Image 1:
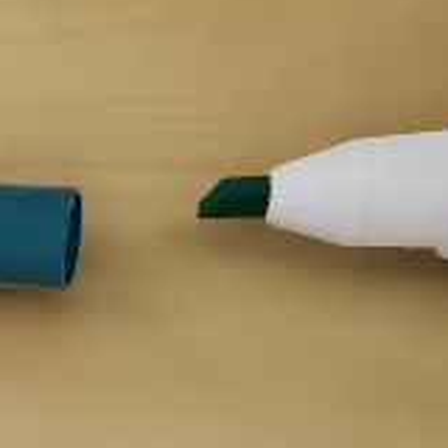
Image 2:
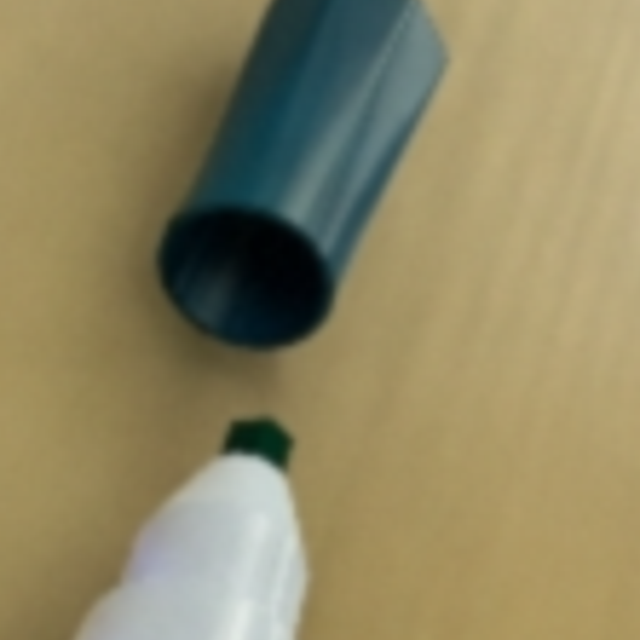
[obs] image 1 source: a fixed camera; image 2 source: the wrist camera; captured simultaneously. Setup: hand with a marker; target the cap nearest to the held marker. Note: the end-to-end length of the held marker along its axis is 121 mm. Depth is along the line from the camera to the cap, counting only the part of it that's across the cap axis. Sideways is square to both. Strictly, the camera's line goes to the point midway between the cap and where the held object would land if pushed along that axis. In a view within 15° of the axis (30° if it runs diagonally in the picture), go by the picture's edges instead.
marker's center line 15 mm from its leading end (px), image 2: (213, 564)
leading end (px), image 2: (257, 424)
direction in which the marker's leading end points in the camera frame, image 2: [0.17, -0.60, 0.78]
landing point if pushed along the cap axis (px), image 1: (78, 200)
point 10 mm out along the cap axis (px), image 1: (151, 243)
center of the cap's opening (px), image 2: (245, 277)
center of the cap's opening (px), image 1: (73, 239)
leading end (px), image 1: (198, 203)
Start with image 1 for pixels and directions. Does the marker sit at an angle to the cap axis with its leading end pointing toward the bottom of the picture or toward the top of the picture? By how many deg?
down, 4°
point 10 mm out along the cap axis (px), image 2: (208, 355)
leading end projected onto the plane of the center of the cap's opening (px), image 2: (308, 305)
